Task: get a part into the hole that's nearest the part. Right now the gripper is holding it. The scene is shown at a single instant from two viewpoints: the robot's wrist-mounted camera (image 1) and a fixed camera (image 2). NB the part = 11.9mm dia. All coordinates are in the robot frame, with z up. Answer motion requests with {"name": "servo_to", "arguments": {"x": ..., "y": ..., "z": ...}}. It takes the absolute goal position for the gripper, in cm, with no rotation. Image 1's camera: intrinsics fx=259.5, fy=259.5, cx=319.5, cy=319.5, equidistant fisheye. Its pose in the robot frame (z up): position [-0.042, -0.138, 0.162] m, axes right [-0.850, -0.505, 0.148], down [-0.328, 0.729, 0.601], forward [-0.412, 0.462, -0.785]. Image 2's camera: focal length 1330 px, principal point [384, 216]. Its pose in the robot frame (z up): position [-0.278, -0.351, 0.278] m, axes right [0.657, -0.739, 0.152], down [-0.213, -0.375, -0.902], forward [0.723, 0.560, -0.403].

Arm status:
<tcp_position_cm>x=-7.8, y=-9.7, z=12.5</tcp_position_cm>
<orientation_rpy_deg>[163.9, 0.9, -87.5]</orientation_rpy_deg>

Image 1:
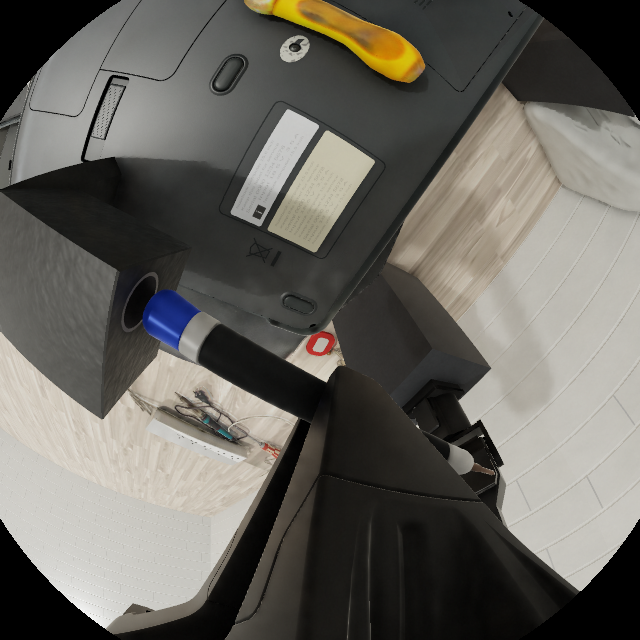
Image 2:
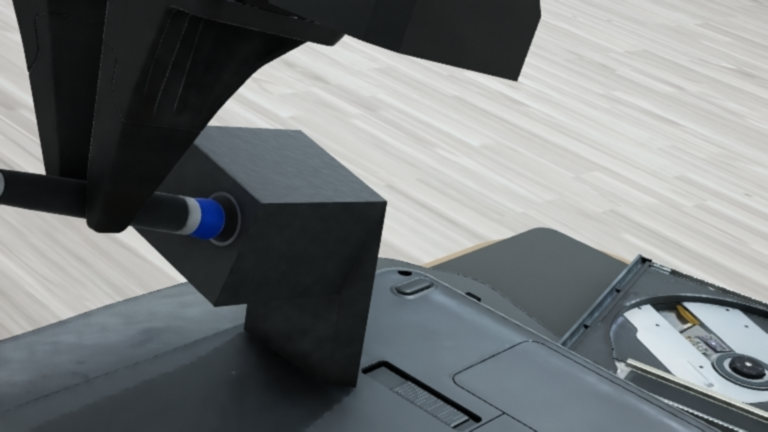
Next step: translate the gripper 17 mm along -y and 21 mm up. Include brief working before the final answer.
Now at x=-7.8, y=-9.7, z=12.5
Move by x=0.0, y=-1.7, z=2.1
x: -7.8 + 0.0 = -7.8
y: -9.7 - 1.7 = -11.4
z: 12.5 + 2.1 = 14.6
So: {"name": "servo_to", "arguments": {"x": -7.8, "y": -11.4, "z": 14.6}}
